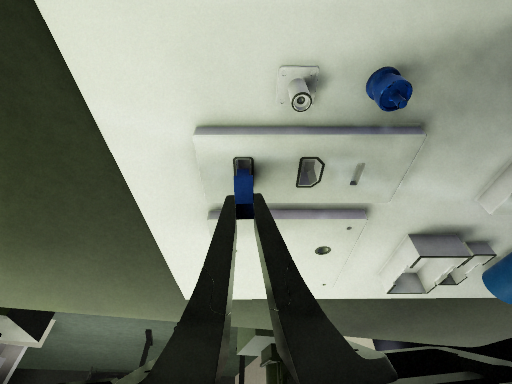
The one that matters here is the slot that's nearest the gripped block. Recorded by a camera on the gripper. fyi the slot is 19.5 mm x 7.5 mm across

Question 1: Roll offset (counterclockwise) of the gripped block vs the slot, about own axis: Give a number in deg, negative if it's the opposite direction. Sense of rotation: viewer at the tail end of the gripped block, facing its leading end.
0
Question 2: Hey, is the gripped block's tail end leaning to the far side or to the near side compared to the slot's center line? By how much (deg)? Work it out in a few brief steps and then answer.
If it were straight, the gripped block would be seen about 43° from end-on
It's seen about 32° from end-on
Its tail end leans 43 - 32 = 11° to the near side, so its leading end points to the far side
Final answer: 11° to the near side
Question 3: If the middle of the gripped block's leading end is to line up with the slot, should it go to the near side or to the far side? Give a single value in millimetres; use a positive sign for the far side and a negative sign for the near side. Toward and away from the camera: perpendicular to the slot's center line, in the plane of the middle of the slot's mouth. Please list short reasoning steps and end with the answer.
Leading end at [243, 182], slot at [243, 173]
Gap along the axis ≈ 3.7 mm
Pushed straight in, it lands at [243, 178]
Its miss has a component of 4.8 px to the far side
Scale that way ≈ 1.34 px/mm
Offset = 4.8 / 1.34 = 3.6 mm
Final answer: -3.6
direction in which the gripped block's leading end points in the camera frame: [-0.07, -0.56, 0.82]
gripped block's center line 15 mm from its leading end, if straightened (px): [242, 202]
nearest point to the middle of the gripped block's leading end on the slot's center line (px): [243, 177]
